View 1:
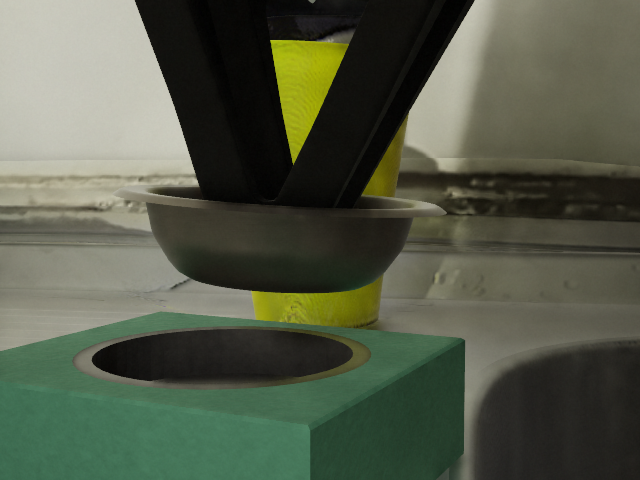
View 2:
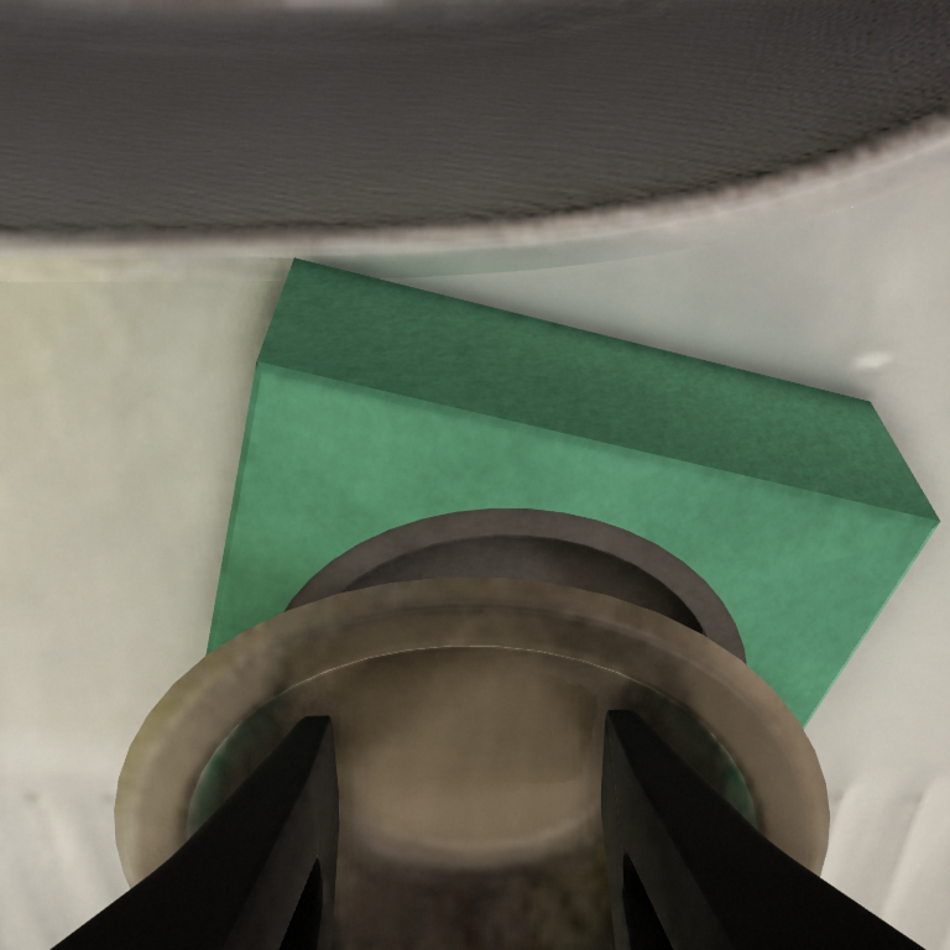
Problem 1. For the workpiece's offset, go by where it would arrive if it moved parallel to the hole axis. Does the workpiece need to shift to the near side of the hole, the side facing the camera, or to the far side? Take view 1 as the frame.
near
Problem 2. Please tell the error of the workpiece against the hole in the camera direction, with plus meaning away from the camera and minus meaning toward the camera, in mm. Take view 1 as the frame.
+1.0 mm
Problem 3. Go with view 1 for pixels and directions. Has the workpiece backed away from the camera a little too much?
Yes
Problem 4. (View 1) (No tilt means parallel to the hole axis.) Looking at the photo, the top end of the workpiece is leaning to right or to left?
right
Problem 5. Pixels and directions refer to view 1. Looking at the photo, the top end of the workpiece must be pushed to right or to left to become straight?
left
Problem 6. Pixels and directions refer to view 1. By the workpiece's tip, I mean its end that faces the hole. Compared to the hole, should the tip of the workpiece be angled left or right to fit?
Right.
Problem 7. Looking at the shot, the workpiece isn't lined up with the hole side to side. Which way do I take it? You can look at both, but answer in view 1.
Left
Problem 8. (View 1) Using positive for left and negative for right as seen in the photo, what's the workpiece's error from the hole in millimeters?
-11.2 mm
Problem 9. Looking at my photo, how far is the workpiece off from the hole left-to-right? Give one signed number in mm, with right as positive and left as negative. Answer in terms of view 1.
+11.2 mm
